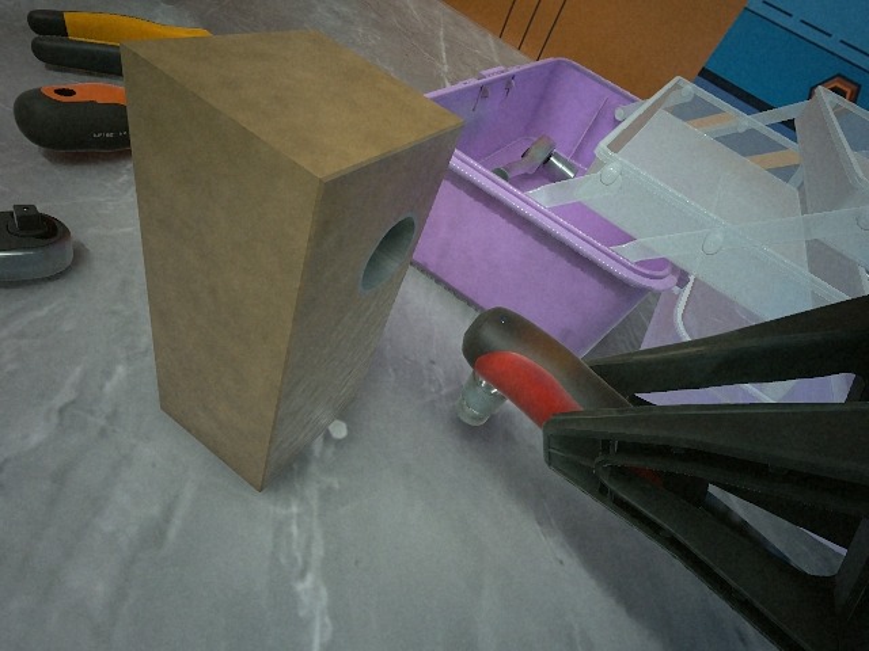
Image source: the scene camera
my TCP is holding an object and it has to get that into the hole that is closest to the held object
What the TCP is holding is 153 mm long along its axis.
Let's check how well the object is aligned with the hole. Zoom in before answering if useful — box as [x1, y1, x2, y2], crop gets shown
[240, 151, 740, 651]
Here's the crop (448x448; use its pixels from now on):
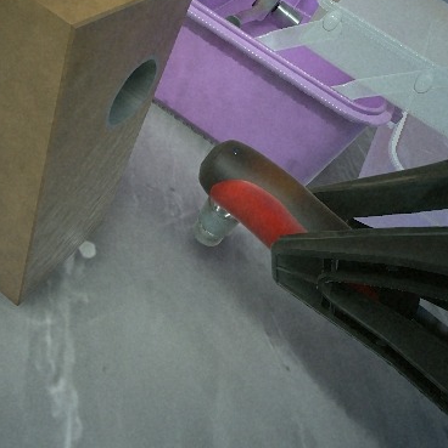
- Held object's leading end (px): (209, 153)
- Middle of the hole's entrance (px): (133, 93)
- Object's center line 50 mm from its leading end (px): (346, 268)
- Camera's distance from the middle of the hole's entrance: 13.0 cm
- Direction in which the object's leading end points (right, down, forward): [-0.76, -0.64, 0.11]
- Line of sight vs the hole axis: 71°
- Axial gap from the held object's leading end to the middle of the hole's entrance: 28.9 mm
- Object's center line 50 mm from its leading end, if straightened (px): (358, 257)
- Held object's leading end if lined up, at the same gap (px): (212, 147)
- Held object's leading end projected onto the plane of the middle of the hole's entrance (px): (131, 99)
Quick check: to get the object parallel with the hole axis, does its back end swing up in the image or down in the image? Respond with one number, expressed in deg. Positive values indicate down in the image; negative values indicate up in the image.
-5
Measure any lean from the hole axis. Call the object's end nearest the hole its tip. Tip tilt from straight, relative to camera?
3° toward the camera.
